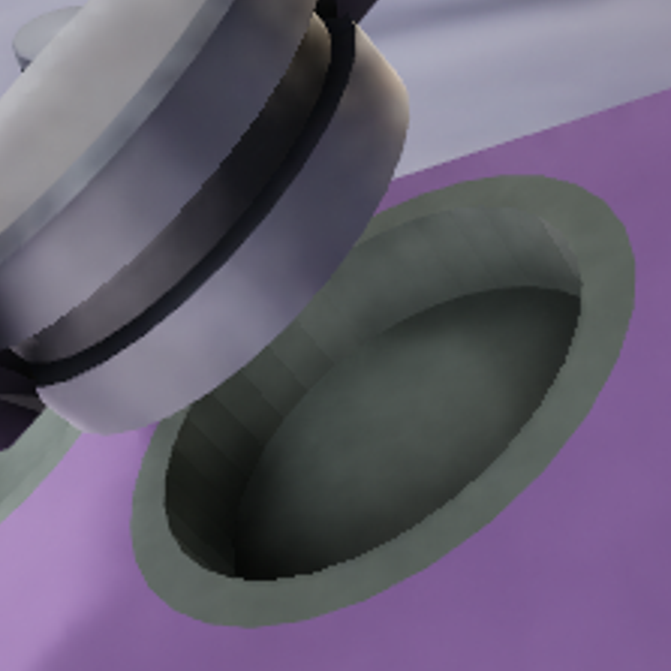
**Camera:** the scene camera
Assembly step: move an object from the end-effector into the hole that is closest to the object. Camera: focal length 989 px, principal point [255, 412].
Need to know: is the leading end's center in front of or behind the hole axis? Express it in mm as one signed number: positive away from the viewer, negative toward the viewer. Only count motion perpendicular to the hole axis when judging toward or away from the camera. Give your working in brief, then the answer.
Leading end at [226, 249], hole at [350, 375]
Gap along the axis ≈ 14.2 mm
Pushed straight in, it lands at [334, 376]
Its miss has a component of 9.5 px away from the viewer
Scale that way ≈ 6.59 px/mm
Offset = 9.5 / 6.59 = 1.4 mm
Answer: +1.4

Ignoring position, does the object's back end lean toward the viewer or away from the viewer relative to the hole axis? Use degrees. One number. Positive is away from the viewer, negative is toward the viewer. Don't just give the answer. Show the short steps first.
If it were straight, the object would be seen about 69° from end-on
It's seen about 67° from end-on
Its back end leans 69 - 67 = 2° toward the viewer, so its leading end points away from the viewer
Answer: -2

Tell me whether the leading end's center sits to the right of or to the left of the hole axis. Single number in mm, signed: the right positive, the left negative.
-1.0

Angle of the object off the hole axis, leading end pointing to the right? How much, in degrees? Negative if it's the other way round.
+6
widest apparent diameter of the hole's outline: 493 px
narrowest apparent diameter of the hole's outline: 263 px
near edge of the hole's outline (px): [455, 497]
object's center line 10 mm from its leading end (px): [126, 154]
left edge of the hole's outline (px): [168, 527]
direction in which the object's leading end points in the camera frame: [0.66, 0.56, 0.50]
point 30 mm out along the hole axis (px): [92, 65]
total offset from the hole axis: 1.8 mm
